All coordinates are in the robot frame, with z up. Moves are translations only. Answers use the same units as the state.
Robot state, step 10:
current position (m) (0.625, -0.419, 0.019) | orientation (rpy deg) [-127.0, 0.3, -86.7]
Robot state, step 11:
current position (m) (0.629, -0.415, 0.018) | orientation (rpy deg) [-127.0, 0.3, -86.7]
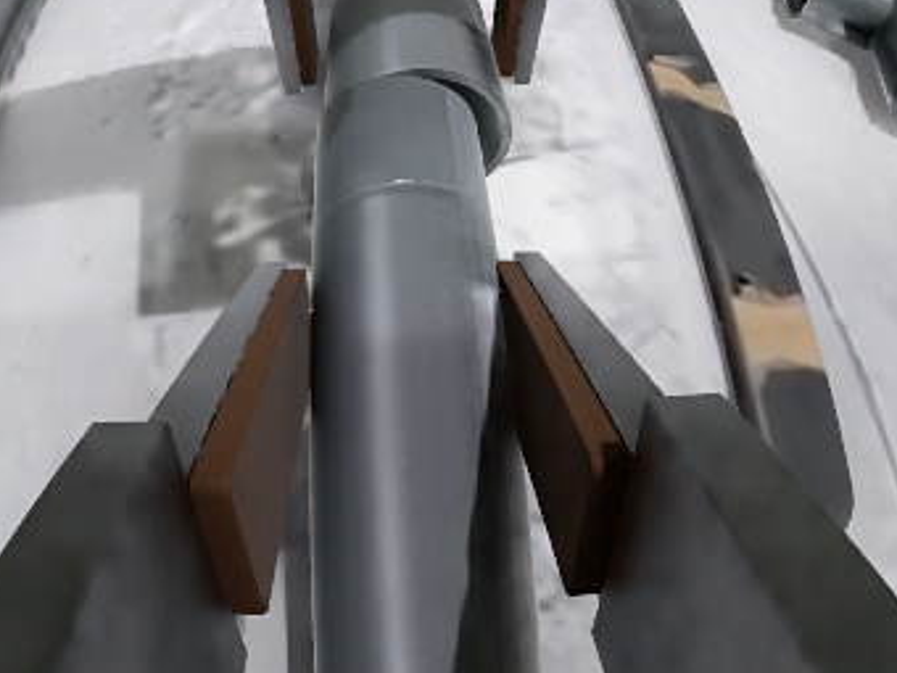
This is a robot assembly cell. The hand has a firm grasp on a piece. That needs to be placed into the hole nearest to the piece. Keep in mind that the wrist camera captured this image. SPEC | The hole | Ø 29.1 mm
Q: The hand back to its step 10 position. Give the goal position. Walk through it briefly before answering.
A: Now at (0.629, -0.415, 0.018)
Move by (-0.004, -0.004, 0.001)
x: 0.629 - 0.004 = 0.625
y: -0.415 - 0.004 = -0.419
z: 0.018 + 0.001 = 0.019
Answer: (0.625, -0.419, 0.019)
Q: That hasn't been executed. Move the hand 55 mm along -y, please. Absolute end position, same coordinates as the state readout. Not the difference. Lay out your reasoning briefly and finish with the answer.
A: Now at (0.629, -0.415, 0.018)
Move by (0.000, -0.055, 0.000)
x: 0.629 + 0.000 = 0.629
y: -0.415 - 0.055 = -0.470
z: 0.018 + 0.000 = 0.018
Answer: (0.629, -0.470, 0.018)
